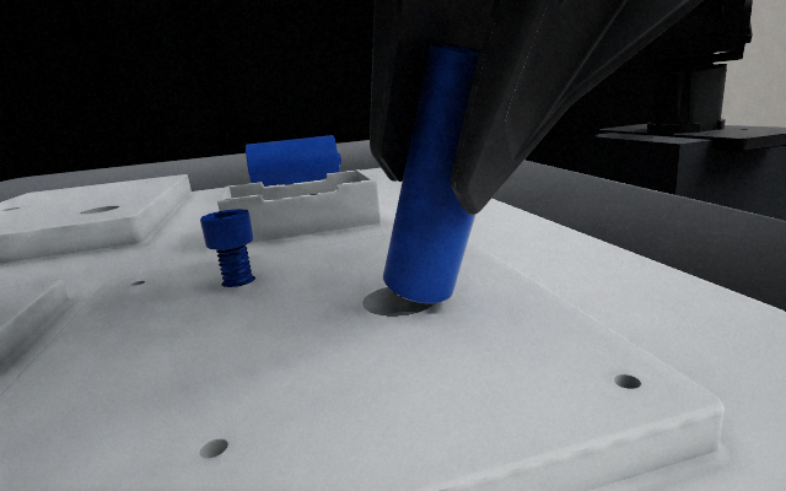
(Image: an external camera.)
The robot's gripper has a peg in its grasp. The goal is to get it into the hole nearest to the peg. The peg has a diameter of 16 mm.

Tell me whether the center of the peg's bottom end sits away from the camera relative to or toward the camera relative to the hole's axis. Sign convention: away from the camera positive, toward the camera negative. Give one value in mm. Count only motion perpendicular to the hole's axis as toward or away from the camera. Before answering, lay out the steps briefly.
Bottom at (417, 283), hole at (399, 298)
Gap along the axis ≈ 4.5 mm
Pushed straight in, it lands at (419, 302)
Its miss has a component of 5.1 px toward the camera
Scale that way ≈ 1.8 px/mm
Offset = 5.1 / 1.8 = 2.8 mm
So: -2.8
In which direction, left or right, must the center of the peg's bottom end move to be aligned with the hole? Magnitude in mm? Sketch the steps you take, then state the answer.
Bottom at (417, 283), hole at (399, 298)
Gap along the axis ≈ 4.5 mm
Pushed straight in, it lands at (419, 302)
Its miss has a component of 19.5 px right
Scale that way ≈ 4.38 px/mm
Offset = 19.5 / 4.38 = 4.5 mm
So: left, 4.5 mm
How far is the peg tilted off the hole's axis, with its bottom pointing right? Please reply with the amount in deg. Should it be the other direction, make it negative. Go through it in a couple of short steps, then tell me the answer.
Bottom at (417, 283)
30 mm back along its center line: (450, 154)
If it were straight, that would be at (407, 147)
The difference has a component of 40.8 px right
At about 5.04 px/mm, that's 40.8 / 5.04 = 8.1 mm
Its rear end leans asin(8.1 / 30) = 16° that way, so its bottom points left
So: -16
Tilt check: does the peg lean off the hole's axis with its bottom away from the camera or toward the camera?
away
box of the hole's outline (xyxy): [363, 284, 436, 315]
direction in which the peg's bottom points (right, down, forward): [-0.18, 0.88, 0.44]
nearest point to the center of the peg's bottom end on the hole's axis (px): (397, 280)
